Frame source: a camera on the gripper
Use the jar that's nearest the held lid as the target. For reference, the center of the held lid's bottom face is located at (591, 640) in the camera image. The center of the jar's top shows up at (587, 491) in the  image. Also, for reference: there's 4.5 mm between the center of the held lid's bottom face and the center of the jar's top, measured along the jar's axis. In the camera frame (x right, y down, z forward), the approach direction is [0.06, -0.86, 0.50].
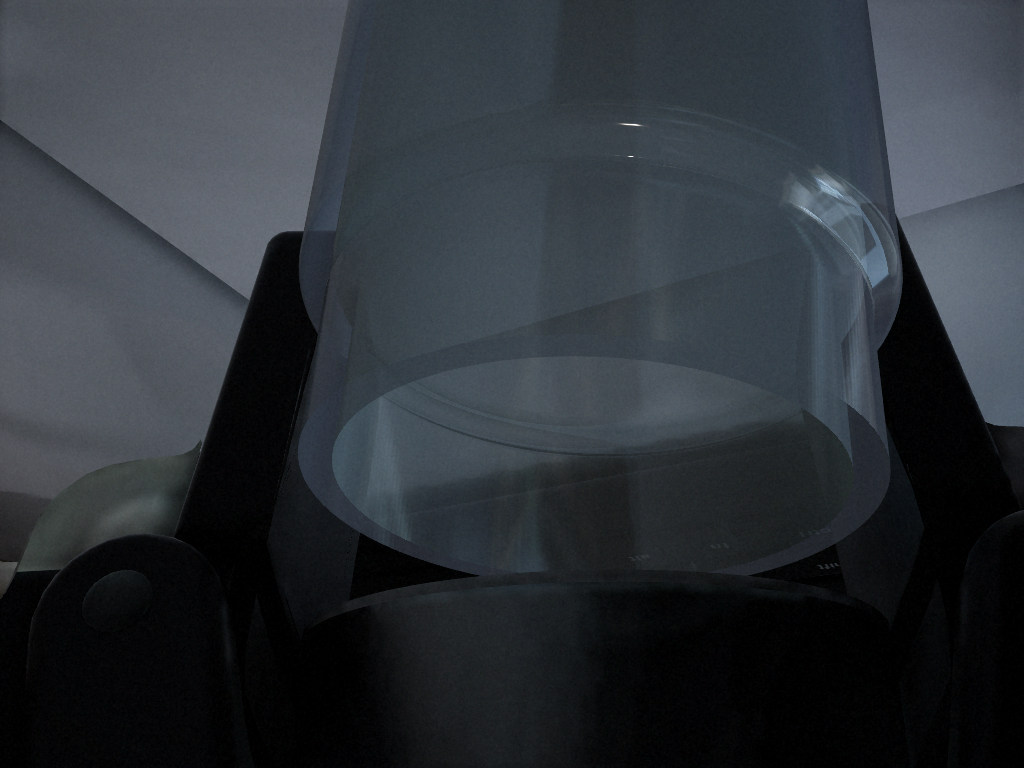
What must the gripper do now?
Tilt the held lid's tail end 3° left and 7° closer to the camera, pivoting on its leading end. Shift the held lid 17.5 mm closer to the camera. Then push it straight on.
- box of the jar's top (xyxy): [296, 334, 890, 592]
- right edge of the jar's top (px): (884, 502)
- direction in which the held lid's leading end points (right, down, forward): [0.00, -0.92, 0.40]
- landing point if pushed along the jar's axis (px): (593, 585)
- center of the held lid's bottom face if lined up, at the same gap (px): (585, 555)
